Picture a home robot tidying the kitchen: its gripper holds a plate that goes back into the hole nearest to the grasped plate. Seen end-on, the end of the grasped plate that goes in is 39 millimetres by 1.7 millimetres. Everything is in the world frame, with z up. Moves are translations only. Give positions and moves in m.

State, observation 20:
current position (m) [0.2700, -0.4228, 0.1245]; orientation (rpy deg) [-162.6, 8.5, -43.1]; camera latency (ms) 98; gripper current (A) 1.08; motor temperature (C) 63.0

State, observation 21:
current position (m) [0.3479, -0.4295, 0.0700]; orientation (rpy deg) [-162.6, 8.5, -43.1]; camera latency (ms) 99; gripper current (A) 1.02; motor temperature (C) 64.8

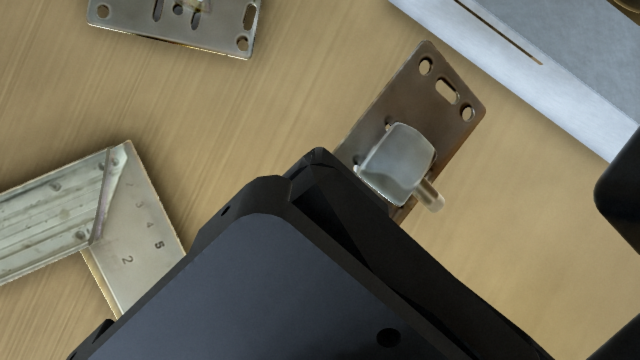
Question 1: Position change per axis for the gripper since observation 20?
[0.0779, -0.0067, -0.0545]
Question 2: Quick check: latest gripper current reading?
1.02 A
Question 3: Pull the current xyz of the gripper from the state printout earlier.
[0.3479, -0.4295, 0.0700]
